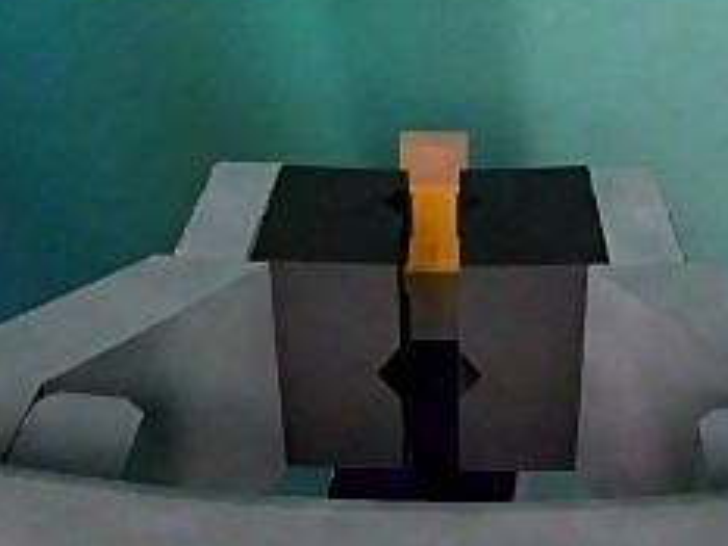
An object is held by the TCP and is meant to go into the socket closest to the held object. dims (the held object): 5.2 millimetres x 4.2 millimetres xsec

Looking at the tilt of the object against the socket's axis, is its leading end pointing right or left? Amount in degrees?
left, 1°
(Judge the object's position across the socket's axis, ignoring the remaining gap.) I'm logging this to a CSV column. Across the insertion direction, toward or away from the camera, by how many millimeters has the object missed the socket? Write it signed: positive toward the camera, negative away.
-6
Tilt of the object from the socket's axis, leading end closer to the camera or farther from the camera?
closer
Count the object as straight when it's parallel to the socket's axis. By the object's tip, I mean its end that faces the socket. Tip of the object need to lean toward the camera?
No
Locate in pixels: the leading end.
(435, 324)
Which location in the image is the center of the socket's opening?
(441, 468)
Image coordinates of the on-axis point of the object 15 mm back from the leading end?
(433, 168)
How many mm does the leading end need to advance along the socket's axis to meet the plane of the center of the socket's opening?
13 mm
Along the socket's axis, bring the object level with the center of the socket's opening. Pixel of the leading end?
(438, 414)
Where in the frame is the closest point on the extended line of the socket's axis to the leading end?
(438, 381)
